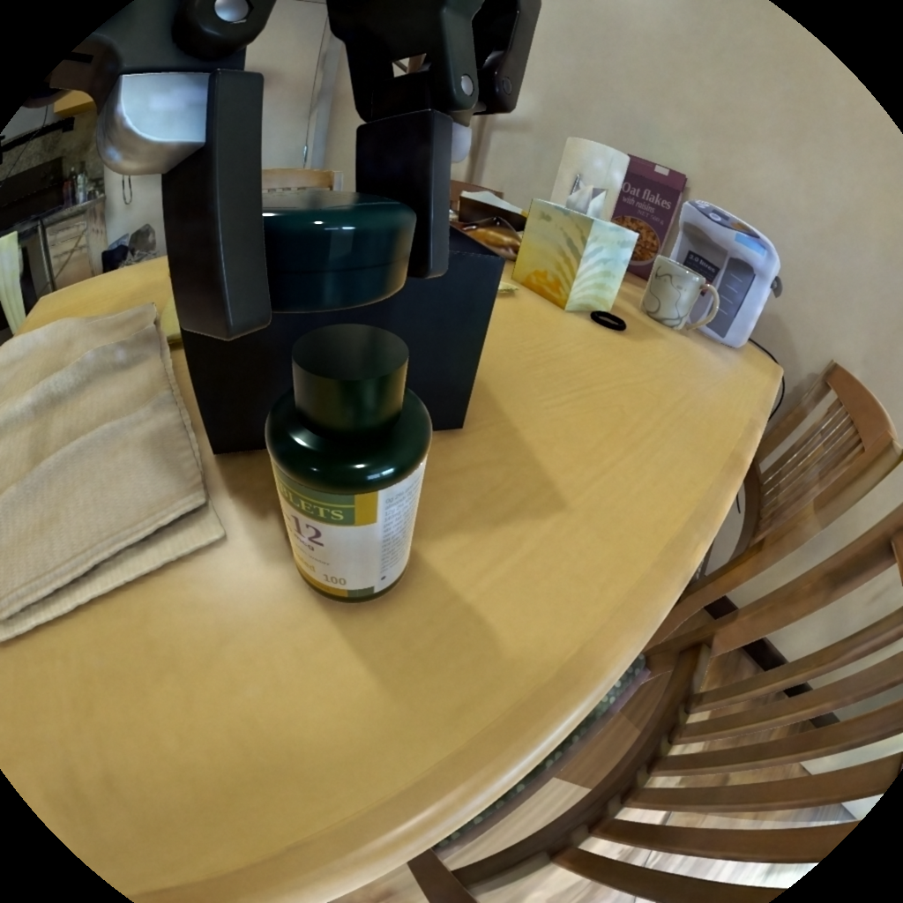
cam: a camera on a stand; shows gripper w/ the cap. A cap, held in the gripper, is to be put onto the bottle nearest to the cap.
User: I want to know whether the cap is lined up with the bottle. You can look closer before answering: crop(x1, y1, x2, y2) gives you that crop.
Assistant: crop(100, 140, 520, 560)
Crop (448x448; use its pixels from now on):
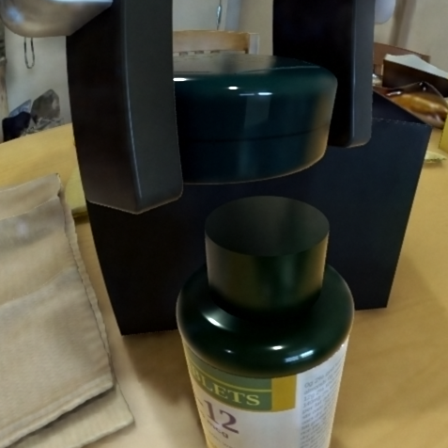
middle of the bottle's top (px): [267, 222]
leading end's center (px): [220, 144]
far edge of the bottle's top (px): [265, 195]
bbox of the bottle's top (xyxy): [204, 195, 328, 256]
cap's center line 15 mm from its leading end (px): [225, 66]
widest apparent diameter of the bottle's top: 124 px
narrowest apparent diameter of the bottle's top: 60 px
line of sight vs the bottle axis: 62 degrees
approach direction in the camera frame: [-0.18, 0.72, 0.67]

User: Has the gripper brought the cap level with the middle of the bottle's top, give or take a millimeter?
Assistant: no
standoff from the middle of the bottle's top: 0.0240 m
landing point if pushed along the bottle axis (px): [222, 252]
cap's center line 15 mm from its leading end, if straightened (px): [224, 66]

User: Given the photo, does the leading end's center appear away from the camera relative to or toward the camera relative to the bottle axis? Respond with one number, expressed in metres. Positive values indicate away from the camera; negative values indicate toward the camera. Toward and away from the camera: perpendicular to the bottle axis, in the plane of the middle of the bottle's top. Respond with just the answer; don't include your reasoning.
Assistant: -0.0132

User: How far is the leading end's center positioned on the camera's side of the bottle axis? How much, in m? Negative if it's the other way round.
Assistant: 0.0132

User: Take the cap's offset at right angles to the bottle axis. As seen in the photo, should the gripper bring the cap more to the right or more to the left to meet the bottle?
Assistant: It should bring it more to the right.

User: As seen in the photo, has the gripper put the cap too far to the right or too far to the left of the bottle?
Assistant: It has put it too far to the left.
